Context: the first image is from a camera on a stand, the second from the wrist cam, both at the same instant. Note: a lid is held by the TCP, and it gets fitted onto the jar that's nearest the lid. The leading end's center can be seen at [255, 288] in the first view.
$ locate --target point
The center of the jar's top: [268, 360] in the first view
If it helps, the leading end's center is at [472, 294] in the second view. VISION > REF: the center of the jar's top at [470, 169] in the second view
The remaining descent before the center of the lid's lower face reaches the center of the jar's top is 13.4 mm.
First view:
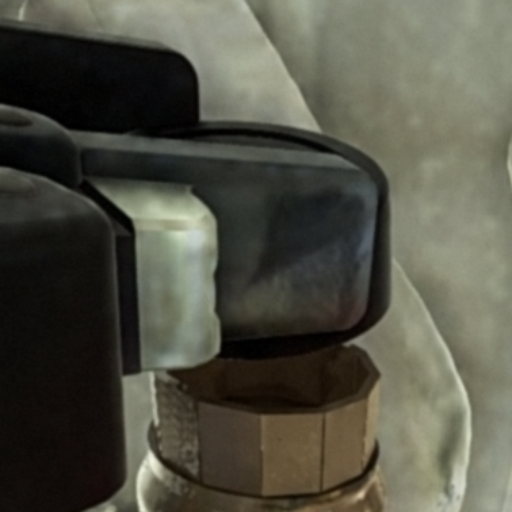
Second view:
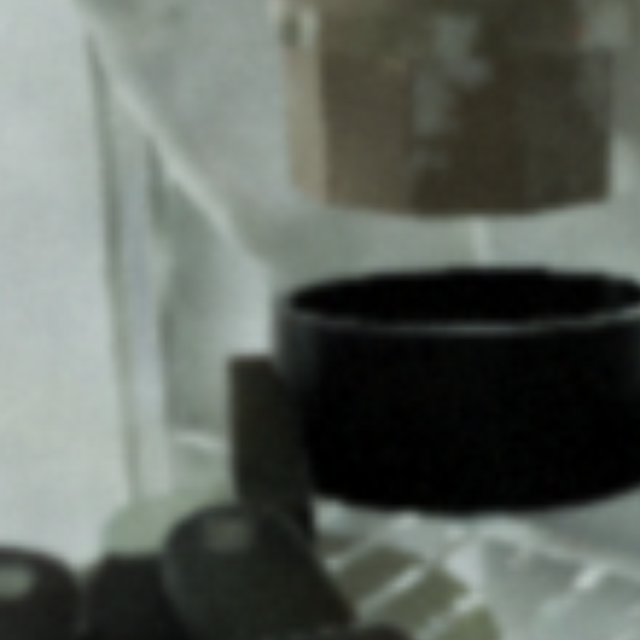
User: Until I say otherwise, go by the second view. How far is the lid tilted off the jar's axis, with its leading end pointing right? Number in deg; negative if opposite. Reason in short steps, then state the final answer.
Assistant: Leading end at [472, 294]
10 mm back along its center line: [474, 384]
If it were straight, that would be at [473, 379]
The difference has a component of 0.8 px right
At about 9.0 px/mm, that's 0.8 / 9.0 = 0.1 mm
Its tail end leans asin(0.1 / 10) = 1° that way, so its leading end points left
Answer: -1
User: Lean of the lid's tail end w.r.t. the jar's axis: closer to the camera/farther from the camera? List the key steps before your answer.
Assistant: Leading end at [472, 294]
10 mm back along its center line: [474, 384]
If it were straight, that would be at [473, 379]
The difference has a component of 6.5 px closer to the camera
At about 3.5 px/mm, that's 6.5 / 3.5 = 1.9 mm
Its tail end leans asin(1.9 / 10) = 11° that way, so its leading end points farther from the camera
Answer: Closer
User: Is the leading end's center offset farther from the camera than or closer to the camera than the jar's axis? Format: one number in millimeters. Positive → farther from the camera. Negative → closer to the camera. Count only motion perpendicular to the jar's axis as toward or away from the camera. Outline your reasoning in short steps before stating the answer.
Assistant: The second view: leading end at [472, 294], jar at [470, 169]
The first view: leading end at [255, 288], jar at [268, 360]
Let g be the gap along the axis, d the offset away from the second view's camera, and s the offset to the right in the second view
s ≈ 0.1 mm
In the second view it looks 13.6 mm out along the axis: 0.97 g - 0.25 d = 13.6
In the first view it looks -2.0 mm across the axis (right is positive): 0.76 d - 0.65 s = -2.0
Solving: g = 13.4 mm, d = -2.5 mm
Answer: -2.5
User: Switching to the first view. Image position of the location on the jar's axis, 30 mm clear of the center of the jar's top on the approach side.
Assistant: [269, 181]
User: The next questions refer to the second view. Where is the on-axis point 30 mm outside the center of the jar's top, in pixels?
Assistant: [473, 424]
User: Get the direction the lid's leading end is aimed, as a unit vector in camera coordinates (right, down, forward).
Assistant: [-0.04, -0.99, -0.15]
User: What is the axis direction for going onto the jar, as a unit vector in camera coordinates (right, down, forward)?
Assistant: [-0.06, -0.94, -0.33]
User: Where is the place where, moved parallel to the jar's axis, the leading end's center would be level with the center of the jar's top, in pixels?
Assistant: [471, 176]
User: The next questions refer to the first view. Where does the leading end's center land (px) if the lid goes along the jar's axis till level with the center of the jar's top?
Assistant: [256, 363]
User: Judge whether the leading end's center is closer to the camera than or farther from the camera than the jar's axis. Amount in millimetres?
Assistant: Closer, 1.6 mm
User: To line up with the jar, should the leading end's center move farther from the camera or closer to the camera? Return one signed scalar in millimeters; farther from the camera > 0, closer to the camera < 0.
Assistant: 1.6
